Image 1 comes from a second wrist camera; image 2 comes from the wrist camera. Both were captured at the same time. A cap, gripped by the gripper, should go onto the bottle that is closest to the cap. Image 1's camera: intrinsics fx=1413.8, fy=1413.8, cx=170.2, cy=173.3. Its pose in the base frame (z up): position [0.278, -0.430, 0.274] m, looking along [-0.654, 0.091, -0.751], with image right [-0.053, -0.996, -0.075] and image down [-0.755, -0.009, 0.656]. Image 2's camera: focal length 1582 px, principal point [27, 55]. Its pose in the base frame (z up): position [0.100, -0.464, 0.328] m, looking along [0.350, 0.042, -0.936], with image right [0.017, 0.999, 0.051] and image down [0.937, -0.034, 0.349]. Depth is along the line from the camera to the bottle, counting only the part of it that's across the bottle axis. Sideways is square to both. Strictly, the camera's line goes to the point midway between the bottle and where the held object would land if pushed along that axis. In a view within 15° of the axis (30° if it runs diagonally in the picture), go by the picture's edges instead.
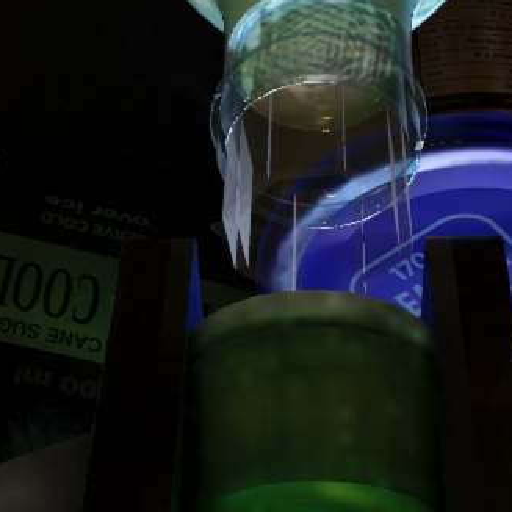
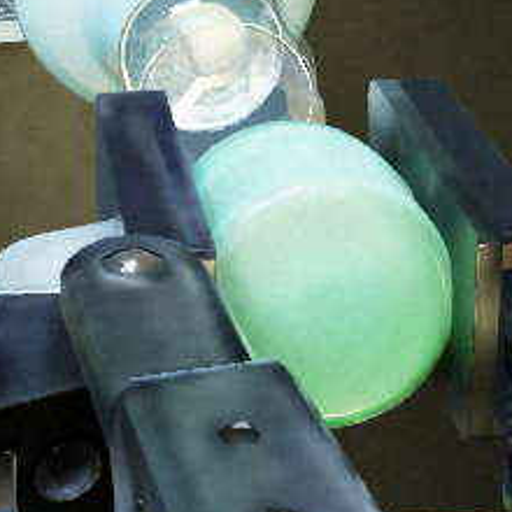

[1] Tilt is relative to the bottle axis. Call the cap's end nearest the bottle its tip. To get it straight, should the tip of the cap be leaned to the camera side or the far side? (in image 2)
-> Lean it 9° to the camera side.

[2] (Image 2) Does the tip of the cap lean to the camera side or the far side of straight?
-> It leans to the far side, by 9°.

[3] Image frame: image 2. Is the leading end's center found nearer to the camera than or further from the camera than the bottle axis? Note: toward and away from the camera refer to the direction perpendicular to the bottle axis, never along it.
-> Further

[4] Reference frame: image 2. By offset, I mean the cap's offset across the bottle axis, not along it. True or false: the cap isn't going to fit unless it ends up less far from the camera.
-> True
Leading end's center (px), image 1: [309, 364]
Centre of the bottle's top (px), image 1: [318, 235]
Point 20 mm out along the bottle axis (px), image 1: [319, 379]
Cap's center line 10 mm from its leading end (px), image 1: [312, 458]
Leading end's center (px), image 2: [285, 240]
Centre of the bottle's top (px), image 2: [243, 149]
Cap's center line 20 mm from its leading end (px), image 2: [325, 306]
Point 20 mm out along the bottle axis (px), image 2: [278, 228]
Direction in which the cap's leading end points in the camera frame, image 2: [-0.02, -0.19, 0.98]
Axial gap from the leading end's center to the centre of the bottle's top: 20 mm
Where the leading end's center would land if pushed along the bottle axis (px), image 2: [251, 162]
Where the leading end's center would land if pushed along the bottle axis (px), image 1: [310, 224]
